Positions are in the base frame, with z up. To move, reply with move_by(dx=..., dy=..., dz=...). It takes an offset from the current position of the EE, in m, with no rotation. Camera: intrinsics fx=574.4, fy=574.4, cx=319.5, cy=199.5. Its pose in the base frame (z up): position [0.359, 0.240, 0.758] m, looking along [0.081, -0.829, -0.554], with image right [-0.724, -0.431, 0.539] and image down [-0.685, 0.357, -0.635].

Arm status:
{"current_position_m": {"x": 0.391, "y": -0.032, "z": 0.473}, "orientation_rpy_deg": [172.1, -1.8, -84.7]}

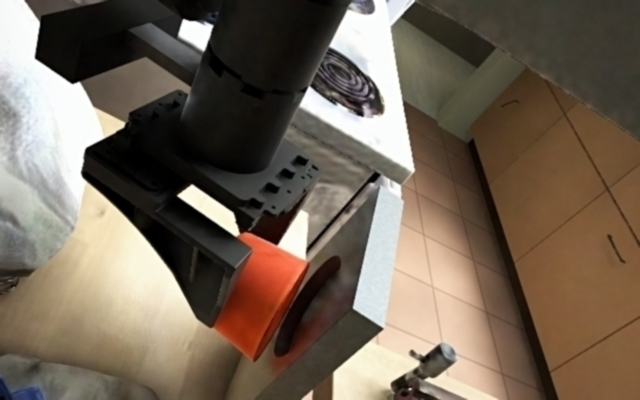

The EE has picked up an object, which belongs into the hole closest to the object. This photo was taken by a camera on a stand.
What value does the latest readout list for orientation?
[172.1, -1.8, -84.7]
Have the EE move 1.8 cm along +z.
move_by(dx=0.000, dy=0.000, dz=0.018)
